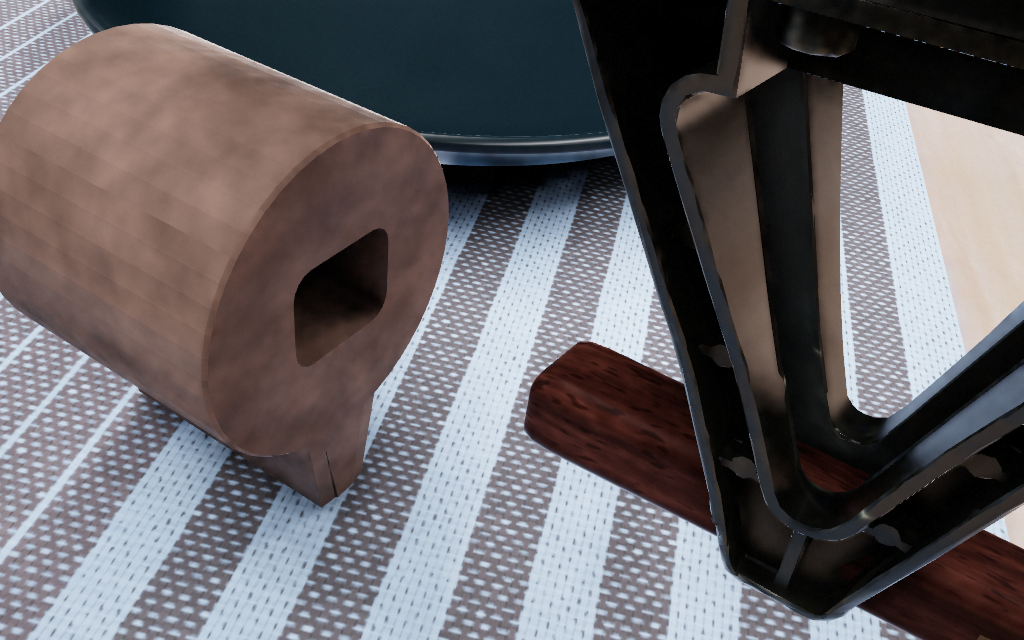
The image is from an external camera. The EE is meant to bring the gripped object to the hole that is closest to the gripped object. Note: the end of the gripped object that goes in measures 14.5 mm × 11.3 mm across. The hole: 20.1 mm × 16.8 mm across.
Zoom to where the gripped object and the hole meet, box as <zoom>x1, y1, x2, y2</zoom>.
<zoom>140, 0, 770, 630</zoom>
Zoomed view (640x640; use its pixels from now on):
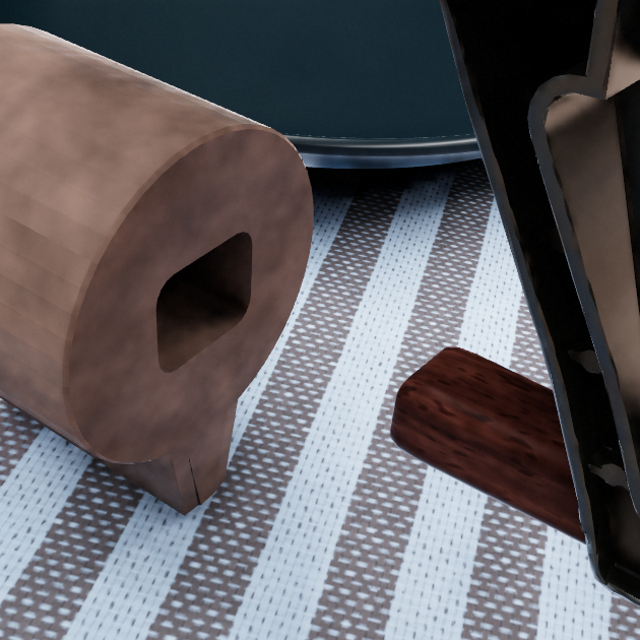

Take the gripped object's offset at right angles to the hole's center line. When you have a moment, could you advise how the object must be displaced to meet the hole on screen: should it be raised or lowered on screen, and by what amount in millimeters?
Lowered, 2.5 mm

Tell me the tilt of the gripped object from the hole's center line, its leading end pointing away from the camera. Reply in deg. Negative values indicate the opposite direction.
1

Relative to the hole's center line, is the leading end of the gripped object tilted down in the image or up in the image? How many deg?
Down, 1°

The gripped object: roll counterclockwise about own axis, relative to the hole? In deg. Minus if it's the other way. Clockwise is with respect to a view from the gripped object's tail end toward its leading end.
-7

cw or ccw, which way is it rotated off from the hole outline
cw

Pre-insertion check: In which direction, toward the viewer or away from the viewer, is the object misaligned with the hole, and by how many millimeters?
Away from the viewer, 1.6 mm

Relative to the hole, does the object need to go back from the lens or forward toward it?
Forward toward the lens, 1.6 mm.

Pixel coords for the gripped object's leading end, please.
(416, 390)

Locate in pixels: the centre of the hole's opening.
(206, 301)

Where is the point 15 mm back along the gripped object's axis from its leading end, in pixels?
(517, 440)

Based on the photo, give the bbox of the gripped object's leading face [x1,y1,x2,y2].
[384, 343, 446, 438]

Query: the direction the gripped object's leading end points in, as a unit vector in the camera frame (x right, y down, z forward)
[-0.83, -0.40, 0.40]

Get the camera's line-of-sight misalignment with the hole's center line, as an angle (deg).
59°

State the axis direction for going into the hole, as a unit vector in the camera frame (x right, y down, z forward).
[-0.83, -0.41, 0.37]

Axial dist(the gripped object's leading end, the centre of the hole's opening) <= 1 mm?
No

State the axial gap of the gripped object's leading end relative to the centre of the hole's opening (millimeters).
33.3 mm

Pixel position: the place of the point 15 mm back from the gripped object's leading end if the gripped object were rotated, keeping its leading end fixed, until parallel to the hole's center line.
(517, 442)

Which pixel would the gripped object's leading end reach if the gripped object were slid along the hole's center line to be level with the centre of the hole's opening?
(220, 288)

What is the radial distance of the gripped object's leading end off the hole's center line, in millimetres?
3.0 mm
